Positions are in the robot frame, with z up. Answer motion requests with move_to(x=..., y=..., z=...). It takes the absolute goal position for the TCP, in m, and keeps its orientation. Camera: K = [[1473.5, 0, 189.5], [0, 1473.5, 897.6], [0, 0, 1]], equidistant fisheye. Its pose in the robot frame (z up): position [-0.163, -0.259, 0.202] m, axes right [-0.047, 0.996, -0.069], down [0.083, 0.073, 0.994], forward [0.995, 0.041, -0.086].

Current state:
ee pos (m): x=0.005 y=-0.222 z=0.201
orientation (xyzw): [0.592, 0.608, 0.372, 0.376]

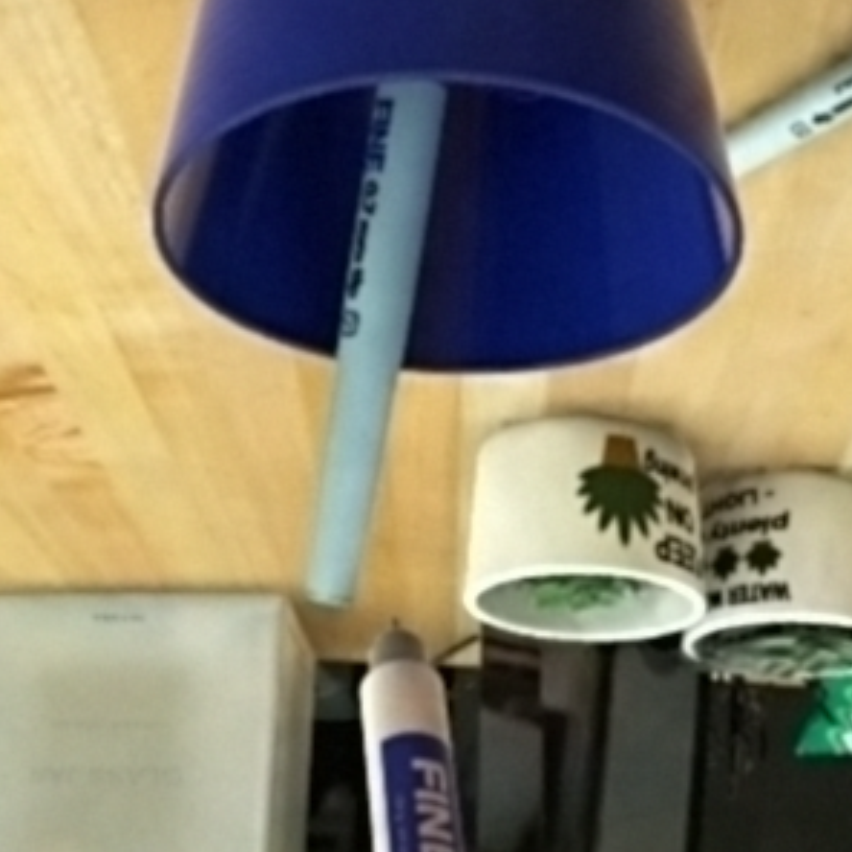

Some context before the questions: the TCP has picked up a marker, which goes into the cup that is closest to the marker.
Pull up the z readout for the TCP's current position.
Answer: 0.201 m
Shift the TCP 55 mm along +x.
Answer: move_to(x=0.060, y=-0.222, z=0.201)
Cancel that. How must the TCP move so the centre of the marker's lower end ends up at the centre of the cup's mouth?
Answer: move_to(x=-0.028, y=-0.222, z=0.156)
